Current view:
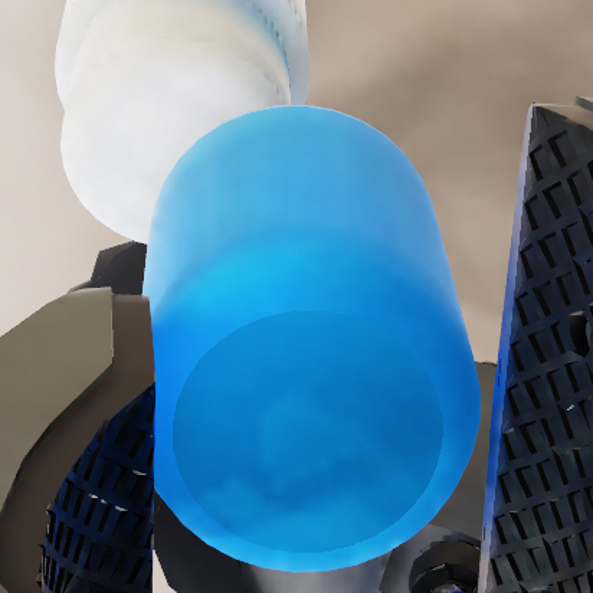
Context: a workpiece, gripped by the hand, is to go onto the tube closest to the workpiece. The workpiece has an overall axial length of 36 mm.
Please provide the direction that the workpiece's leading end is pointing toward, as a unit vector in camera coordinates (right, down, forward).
[-0.03, -0.36, 0.93]
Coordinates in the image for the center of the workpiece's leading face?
(293, 241)
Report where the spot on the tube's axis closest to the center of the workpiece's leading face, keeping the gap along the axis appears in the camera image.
(170, 245)
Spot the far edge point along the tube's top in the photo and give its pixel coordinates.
(177, 254)
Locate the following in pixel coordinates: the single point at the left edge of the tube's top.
(59, 152)
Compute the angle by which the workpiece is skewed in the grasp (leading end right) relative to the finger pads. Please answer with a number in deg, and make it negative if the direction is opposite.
-1
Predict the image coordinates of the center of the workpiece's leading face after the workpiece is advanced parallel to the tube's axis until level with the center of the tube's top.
(289, 150)
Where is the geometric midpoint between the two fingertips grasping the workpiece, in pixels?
(319, 365)
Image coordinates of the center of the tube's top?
(177, 154)
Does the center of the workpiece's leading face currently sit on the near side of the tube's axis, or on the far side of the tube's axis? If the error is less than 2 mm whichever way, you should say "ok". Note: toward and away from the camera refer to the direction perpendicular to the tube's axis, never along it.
ok
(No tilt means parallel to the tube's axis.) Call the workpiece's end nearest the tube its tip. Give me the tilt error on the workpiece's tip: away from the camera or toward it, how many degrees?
Away from the camera, 10°
